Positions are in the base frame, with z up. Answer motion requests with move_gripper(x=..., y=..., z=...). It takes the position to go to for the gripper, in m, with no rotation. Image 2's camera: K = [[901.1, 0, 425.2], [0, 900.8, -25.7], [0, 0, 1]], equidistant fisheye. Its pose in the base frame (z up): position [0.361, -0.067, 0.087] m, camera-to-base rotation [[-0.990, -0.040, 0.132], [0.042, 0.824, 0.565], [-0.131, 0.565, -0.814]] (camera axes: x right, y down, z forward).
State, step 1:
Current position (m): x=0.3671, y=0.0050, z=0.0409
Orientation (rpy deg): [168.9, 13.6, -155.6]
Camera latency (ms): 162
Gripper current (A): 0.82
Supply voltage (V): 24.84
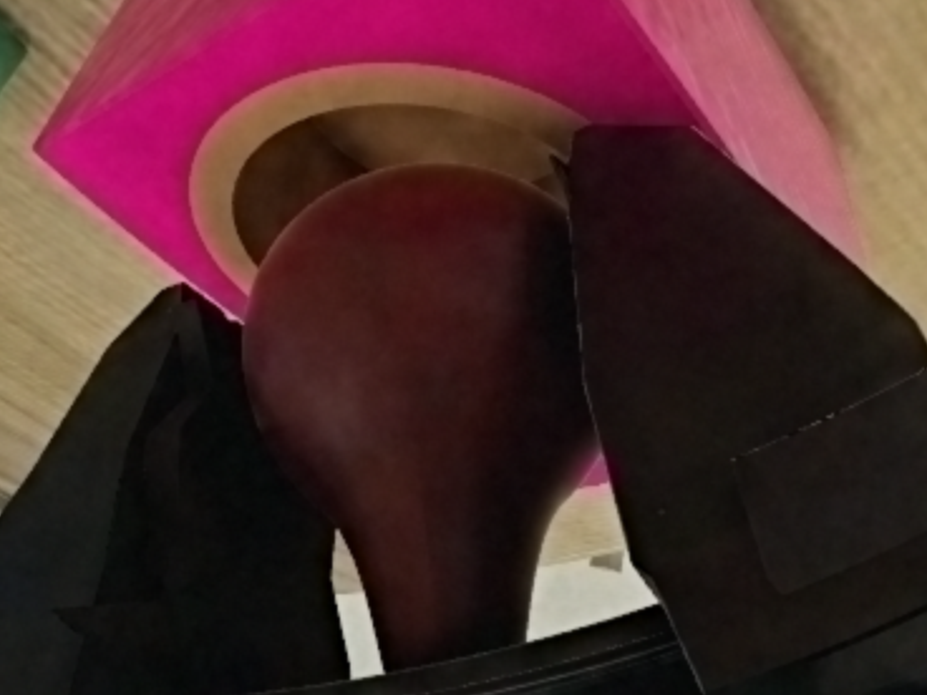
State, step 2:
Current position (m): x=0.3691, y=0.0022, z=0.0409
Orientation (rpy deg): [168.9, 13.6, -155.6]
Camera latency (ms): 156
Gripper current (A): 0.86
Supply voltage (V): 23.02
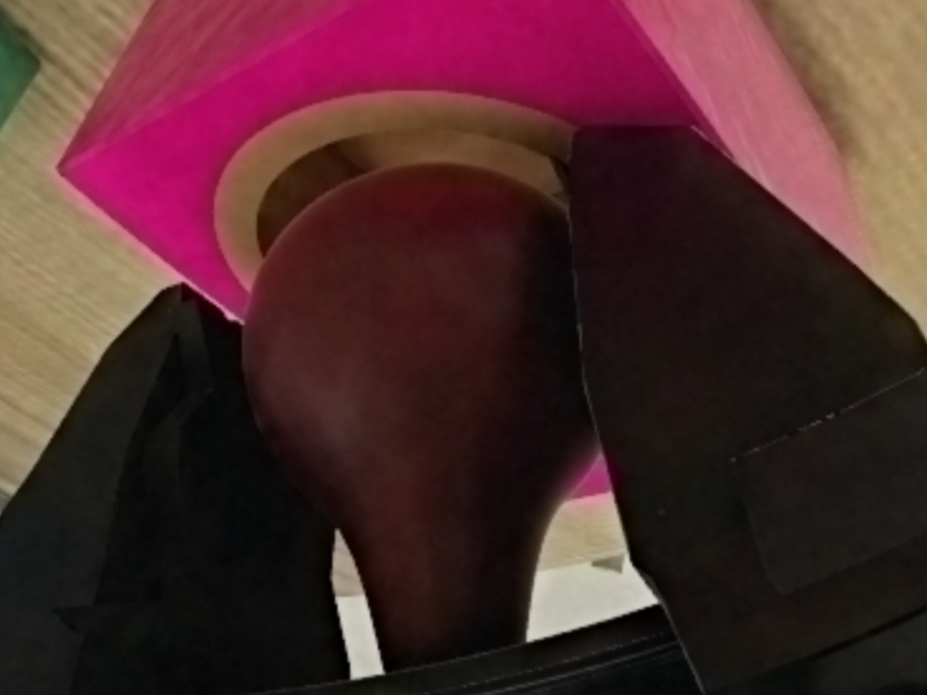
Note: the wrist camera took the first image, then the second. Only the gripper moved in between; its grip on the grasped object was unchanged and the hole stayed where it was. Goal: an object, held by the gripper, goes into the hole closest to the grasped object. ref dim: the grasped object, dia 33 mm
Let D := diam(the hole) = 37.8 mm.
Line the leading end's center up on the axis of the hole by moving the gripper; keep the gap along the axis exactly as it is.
move_gripper(x=0.3687, y=0.0054, z=0.0409)
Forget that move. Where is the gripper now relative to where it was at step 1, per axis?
x=0.0020, y=-0.0028, z=0.0000
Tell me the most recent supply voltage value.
23.02 V
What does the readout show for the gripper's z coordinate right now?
0.0409 m
